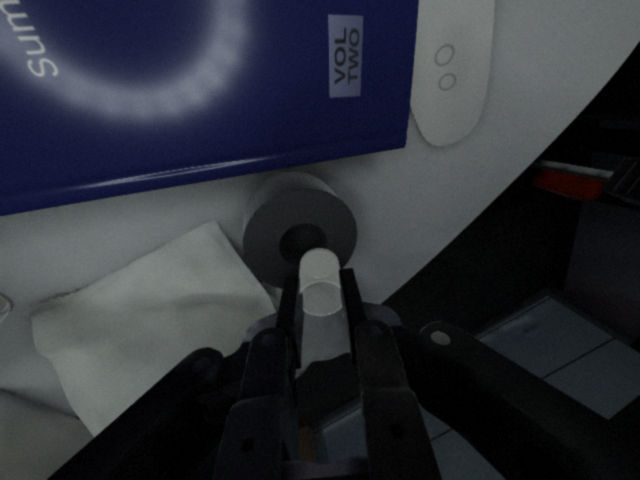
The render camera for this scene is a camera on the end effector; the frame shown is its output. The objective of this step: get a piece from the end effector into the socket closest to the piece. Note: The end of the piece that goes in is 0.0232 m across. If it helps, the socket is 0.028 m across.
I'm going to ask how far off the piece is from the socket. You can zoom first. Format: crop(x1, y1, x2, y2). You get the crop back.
crop(250, 200, 390, 340)
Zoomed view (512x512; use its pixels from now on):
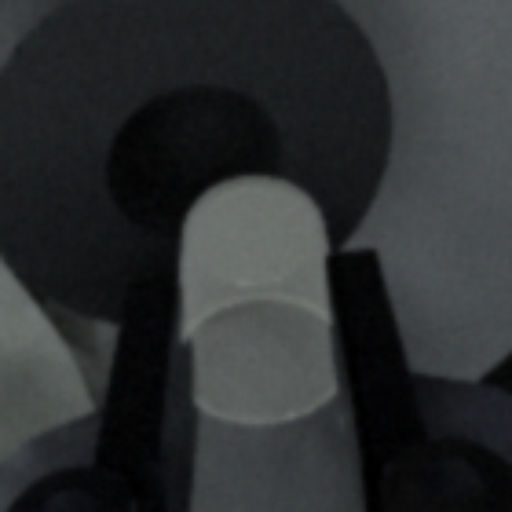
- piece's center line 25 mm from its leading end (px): [260, 341]
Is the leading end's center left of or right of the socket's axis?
right
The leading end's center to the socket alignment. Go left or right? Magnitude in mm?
left, 4 mm
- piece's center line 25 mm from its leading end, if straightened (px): [299, 335]
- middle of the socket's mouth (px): [195, 165]
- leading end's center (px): [253, 232]
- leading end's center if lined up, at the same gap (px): [202, 183]
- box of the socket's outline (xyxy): [106, 85, 280, 238]
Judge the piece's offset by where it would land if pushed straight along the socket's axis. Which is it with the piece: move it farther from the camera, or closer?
Move it closer to the camera, 13 mm.
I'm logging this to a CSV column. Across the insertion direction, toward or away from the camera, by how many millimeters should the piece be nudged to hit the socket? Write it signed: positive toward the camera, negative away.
13
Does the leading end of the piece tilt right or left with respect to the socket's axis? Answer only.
right
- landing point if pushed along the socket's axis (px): [245, 214]
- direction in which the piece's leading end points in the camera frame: [-0.04, -0.51, 0.86]
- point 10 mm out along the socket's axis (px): [208, 199]
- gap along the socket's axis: 5 mm
